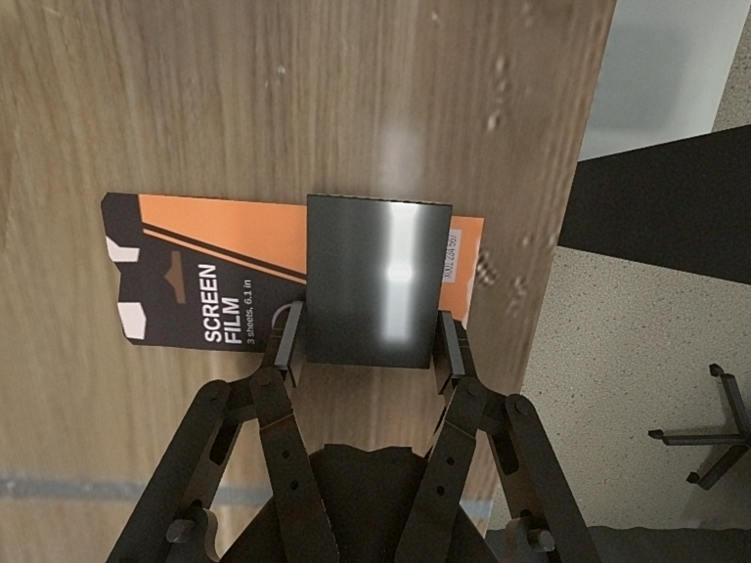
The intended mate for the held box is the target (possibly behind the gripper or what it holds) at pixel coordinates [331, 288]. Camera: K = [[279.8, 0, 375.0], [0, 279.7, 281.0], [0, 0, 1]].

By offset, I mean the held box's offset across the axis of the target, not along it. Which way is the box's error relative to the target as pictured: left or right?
Right

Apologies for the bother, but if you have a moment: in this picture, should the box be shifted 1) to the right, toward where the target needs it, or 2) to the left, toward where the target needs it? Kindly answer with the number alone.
2
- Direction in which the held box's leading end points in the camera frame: [-0.02, -0.28, 0.96]

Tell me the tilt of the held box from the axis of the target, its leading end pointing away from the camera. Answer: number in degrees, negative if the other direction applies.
-1

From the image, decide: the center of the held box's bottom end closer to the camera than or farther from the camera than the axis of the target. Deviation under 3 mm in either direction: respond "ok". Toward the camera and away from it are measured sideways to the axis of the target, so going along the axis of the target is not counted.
Closer
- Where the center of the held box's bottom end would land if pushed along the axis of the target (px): (373,277)
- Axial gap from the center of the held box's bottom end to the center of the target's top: 7 mm
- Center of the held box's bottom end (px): (373,280)
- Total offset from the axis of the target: 25 mm
